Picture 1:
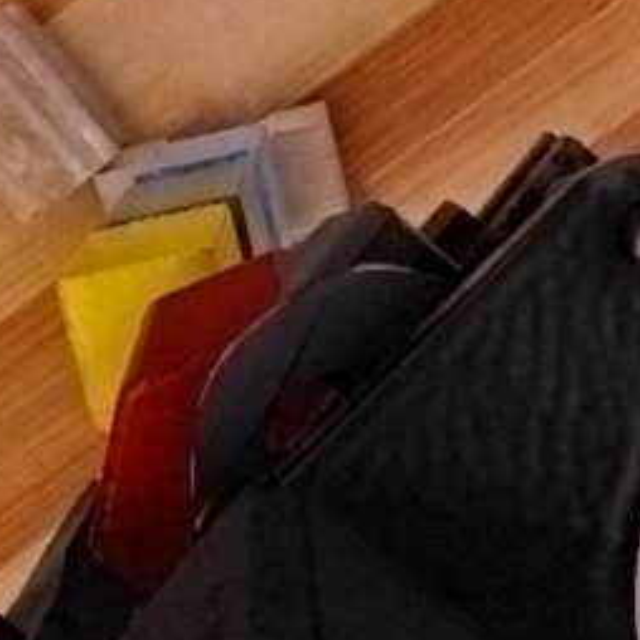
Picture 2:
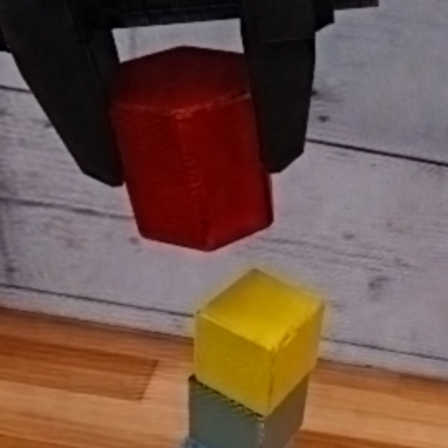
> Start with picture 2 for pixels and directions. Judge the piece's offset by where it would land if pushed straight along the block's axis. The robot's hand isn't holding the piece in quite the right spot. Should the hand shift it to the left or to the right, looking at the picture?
It should shift it to the right.
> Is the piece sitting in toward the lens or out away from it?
out
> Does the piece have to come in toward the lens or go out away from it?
in
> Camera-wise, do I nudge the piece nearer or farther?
nearer
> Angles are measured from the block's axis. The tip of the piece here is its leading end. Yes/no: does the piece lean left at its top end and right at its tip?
yes
